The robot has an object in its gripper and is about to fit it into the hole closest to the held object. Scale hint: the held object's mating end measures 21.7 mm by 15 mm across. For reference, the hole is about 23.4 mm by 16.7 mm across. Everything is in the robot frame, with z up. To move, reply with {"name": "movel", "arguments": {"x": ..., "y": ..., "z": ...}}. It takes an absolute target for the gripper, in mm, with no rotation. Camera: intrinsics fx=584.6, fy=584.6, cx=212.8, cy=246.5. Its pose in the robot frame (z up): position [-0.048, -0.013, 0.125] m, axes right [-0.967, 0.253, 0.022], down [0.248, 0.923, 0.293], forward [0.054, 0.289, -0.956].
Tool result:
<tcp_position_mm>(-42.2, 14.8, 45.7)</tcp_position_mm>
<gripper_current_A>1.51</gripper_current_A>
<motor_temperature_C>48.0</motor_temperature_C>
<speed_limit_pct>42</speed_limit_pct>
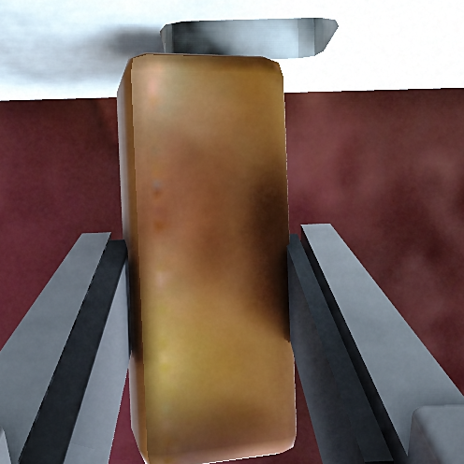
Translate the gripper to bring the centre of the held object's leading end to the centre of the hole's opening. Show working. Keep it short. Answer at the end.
Now at (-42.2, 14.8, 45.7)
Move by (-7.4, -1.2, -1.2)
x: -42.2 - 7.4 = -49.6
y: 14.8 - 1.2 = 13.6
z: 45.7 - 1.2 = 44.5
So: {"name": "movel", "arguments": {"x": -49.6, "y": 13.6, "z": 44.5}}
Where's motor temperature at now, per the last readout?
48.0 C
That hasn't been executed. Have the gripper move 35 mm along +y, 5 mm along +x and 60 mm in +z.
{"name": "movel", "arguments": {"x": -37.2, "y": 49.8, "z": 105.7}}
